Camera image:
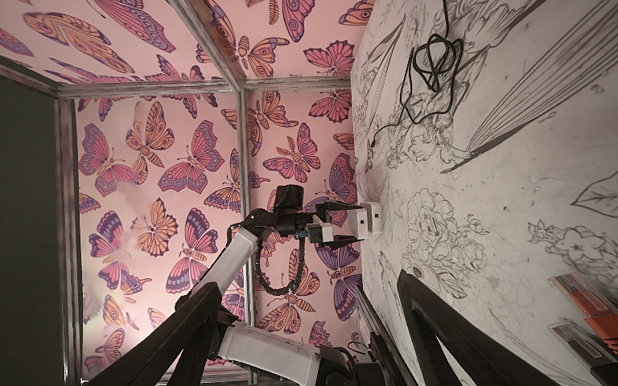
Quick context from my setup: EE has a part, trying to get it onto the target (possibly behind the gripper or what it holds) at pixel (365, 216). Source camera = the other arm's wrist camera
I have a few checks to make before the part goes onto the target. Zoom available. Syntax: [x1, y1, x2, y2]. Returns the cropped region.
[300, 190, 400, 290]
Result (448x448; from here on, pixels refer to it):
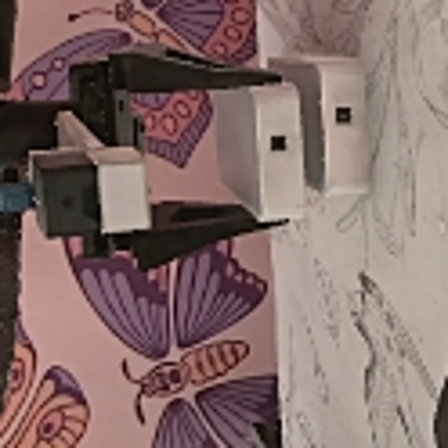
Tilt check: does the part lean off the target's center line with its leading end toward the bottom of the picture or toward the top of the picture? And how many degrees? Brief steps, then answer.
Leading end at x=275, y=138
20 mm back along its center line: x=238, y=141
If it were straight, that would be at x=238, y=140
The difference has a component of 0.6 px toward the bottom of the picture
At about 1.85 px/mm, that's 0.6 / 1.85 = 0.3 mm
Its tail end leans asin(0.3 / 20) = 1° that way, so its leading end points toward the top of the picture
So: 1° up
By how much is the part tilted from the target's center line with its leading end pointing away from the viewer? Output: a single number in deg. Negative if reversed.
+1
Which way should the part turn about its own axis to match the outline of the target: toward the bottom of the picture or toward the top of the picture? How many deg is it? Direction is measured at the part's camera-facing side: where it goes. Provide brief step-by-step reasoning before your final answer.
Across its leading end, its midline runs from x=271, y=77 to x=279, y=199
Matched to the target, that would run from x=270, y=77 to x=279, y=199
So it's rolled about 2° toward the bottom of the picture
So: 2° up
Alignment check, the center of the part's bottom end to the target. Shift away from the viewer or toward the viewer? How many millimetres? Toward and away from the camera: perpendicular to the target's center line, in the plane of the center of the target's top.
Unclear from this view: somewhere between 15.0 mm toward and 12.0 mm away. I'd look again from closer, or from another side.
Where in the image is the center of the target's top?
x=293, y=119
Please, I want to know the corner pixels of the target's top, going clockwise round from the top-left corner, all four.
x=264, y=56, x=320, y=58, x=328, y=198, x=271, y=169
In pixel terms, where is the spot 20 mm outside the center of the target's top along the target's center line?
x=256, y=121
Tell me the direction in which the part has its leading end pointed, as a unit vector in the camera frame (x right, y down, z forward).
[1.00, -0.07, 0.02]
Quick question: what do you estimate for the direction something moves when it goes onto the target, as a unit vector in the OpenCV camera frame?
[1.00, -0.05, 0.01]
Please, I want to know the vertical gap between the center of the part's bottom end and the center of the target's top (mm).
9.4
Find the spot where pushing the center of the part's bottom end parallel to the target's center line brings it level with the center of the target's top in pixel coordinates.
x=292, y=137
